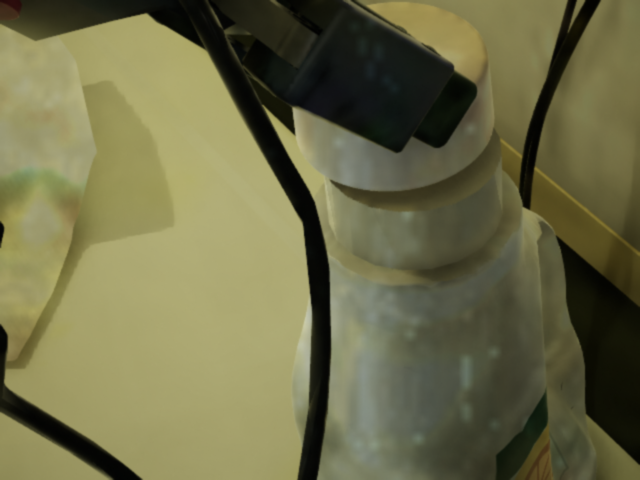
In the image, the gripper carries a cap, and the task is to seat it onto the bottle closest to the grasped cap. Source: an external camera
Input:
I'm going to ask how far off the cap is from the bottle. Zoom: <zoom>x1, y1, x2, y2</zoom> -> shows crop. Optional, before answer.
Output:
<zoom>220, 0, 570, 350</zoom>
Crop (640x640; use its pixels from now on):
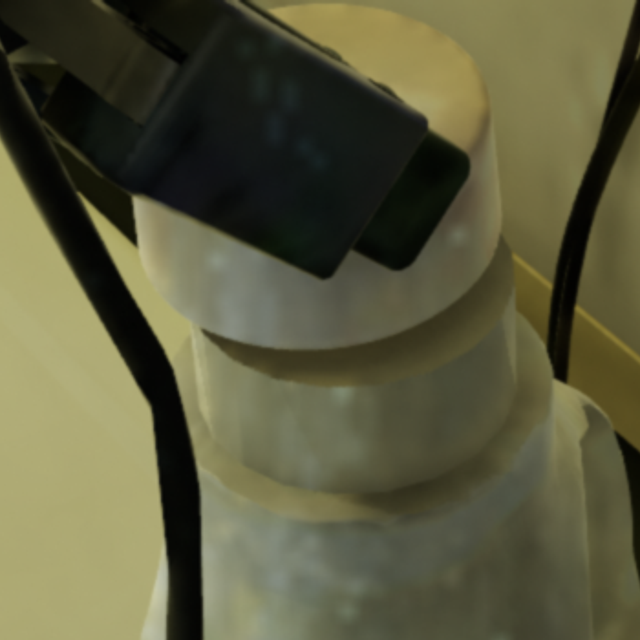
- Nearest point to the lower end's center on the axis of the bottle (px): (348, 261)
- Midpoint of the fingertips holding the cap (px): (323, 131)
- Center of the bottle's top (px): (349, 276)
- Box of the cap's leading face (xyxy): [141, 121, 500, 354]

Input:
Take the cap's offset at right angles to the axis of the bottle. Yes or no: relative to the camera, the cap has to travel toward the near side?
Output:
Yes

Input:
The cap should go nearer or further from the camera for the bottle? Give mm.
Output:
Nearer, 7.9 mm.
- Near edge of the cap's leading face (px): (327, 353)
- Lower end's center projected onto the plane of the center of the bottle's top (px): (320, 248)

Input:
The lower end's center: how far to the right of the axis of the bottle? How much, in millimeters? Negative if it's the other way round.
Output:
-4.5

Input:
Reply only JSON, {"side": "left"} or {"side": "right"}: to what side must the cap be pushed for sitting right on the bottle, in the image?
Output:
{"side": "right"}
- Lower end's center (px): (319, 233)
